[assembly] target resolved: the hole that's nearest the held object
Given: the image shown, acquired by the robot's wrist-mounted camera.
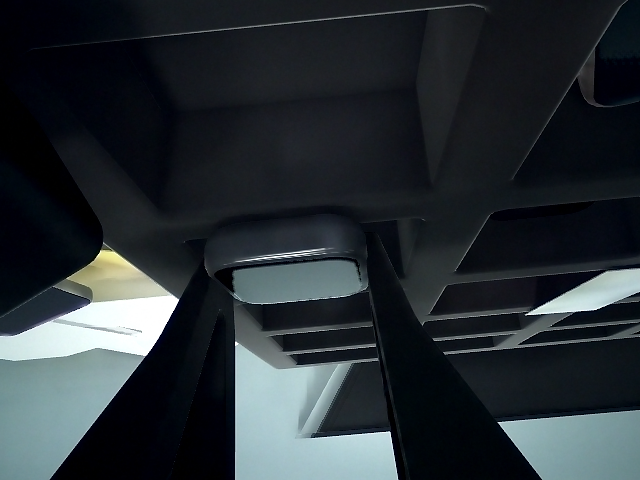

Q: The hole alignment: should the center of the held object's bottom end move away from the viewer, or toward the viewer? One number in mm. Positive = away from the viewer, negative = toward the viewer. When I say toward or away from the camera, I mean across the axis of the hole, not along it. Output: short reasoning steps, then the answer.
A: Leading end at [291, 240], hole at [310, 263]
Gap along the axis ≈ 0.9 mm
Pushed straight in, it lands at [291, 237]
Its miss has a component of 27.2 px toward the viewer
Scale that way ≈ 1.1 px/mm
Offset = 27.2 / 1.1 = 24.7 mm
Answer: 24.7
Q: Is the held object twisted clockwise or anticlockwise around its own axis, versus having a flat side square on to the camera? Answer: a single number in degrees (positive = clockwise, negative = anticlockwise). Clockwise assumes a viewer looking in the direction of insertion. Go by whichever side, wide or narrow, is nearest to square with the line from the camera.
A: -7
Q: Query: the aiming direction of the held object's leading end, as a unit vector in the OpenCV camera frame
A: [-0.07, -0.95, 0.31]
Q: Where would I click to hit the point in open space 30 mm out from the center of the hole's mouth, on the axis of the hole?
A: [318, 366]
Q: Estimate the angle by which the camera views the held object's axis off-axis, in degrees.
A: 72°
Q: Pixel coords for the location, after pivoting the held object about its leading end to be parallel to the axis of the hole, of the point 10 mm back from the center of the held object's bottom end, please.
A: [294, 279]
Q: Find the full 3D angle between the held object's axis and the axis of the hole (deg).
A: 1°
